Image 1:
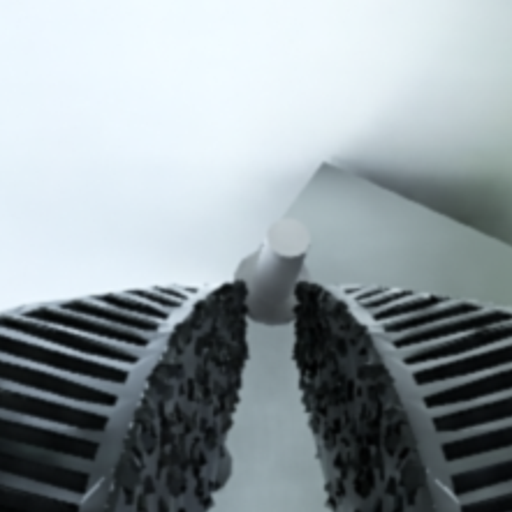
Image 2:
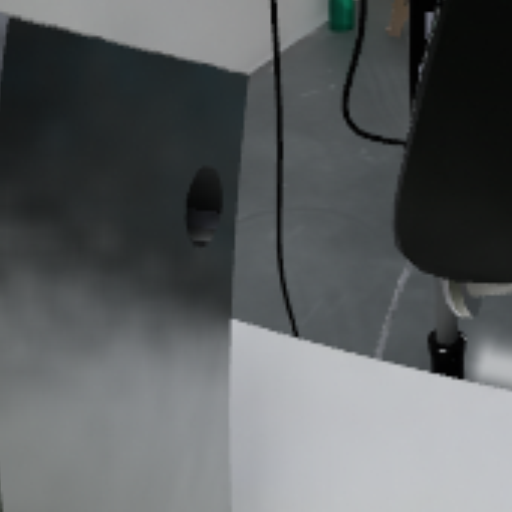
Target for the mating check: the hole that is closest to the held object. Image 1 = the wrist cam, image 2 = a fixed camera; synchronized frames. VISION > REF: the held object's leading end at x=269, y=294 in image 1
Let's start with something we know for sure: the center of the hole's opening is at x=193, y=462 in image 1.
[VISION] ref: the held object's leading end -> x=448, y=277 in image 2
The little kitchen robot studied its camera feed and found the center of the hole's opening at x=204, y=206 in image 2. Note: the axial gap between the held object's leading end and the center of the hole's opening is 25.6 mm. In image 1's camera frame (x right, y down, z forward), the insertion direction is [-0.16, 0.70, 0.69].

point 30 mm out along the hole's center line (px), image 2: x=504, y=243
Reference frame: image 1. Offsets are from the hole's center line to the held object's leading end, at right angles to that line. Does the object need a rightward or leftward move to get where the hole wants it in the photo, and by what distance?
Leftward, 3.9 mm
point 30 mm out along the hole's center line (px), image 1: x=230, y=269
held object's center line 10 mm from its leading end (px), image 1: x=286, y=243
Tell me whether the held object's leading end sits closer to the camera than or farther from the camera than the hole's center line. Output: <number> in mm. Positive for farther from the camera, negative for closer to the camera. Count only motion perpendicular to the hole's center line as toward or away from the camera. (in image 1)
+2.0
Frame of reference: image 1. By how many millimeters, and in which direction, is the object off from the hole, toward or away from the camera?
2.0 mm away from the camera
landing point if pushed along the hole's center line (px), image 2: x=188, y=240
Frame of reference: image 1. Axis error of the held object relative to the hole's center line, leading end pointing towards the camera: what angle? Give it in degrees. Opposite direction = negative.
-14
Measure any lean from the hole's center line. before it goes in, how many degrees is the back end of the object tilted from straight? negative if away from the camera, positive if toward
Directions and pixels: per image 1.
+14°
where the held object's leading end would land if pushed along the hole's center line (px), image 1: x=233, y=454
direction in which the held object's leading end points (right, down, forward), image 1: [-0.17, 0.51, 0.85]
